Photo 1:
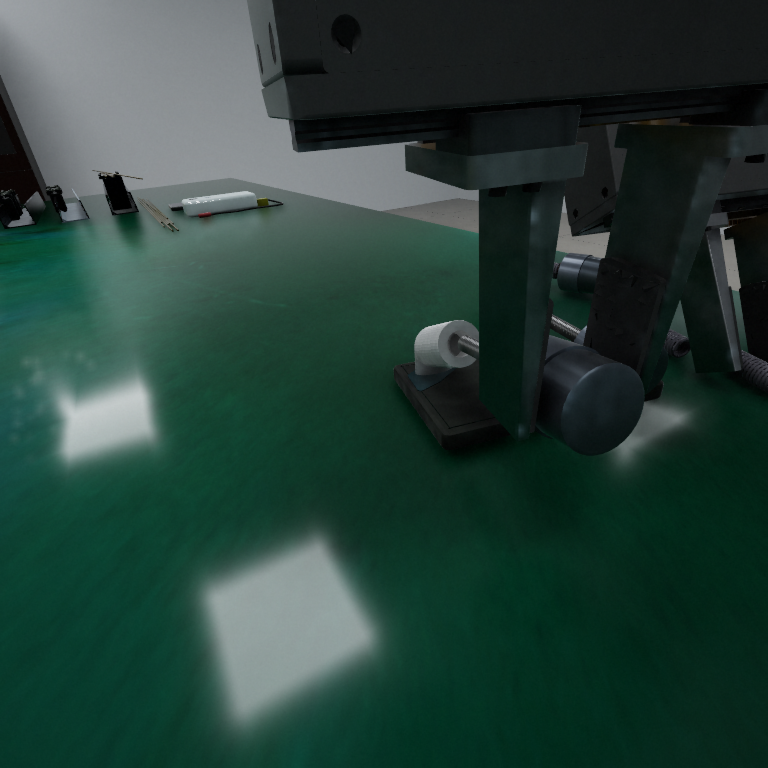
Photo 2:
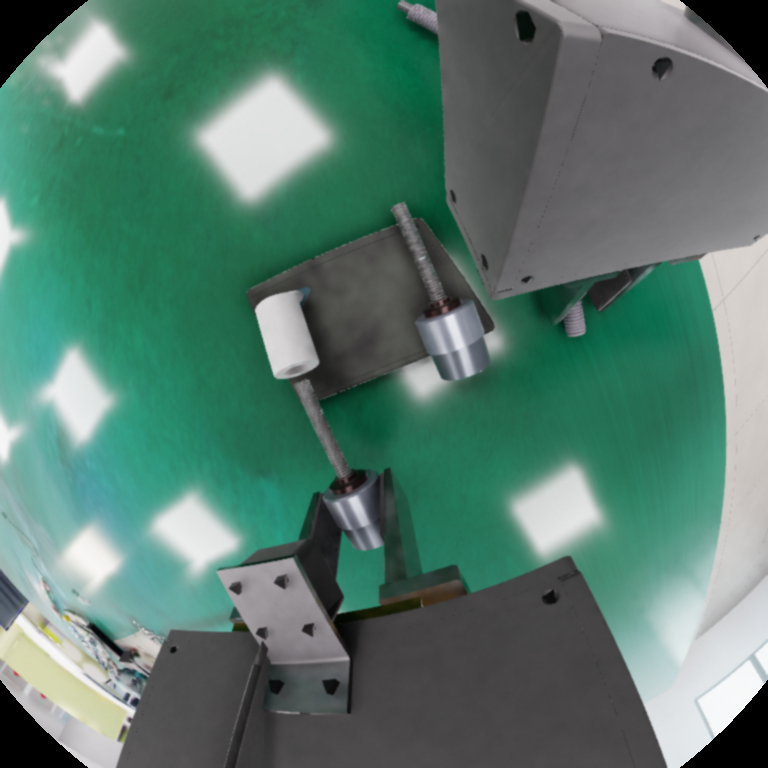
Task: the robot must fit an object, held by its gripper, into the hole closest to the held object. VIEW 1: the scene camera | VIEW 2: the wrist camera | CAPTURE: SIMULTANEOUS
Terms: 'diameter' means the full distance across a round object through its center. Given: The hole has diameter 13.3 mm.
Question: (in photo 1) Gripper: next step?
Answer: Swing the object's tail end 15° up in the image, pivoting on its leading end. Then slide it straight in.
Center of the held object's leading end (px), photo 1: (465, 343)
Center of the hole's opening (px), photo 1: (460, 344)
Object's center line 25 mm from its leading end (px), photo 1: (490, 356)
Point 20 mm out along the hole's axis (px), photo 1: (477, 342)
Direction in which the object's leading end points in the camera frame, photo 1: [-0.28, -0.30, 0.91]
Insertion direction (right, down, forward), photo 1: [-0.24, -0.05, 0.97]
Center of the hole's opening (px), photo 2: (297, 369)
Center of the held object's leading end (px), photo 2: (300, 381)
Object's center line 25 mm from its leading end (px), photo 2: (321, 427)
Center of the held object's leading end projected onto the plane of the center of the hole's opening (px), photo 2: (297, 369)
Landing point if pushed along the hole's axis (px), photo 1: (460, 344)
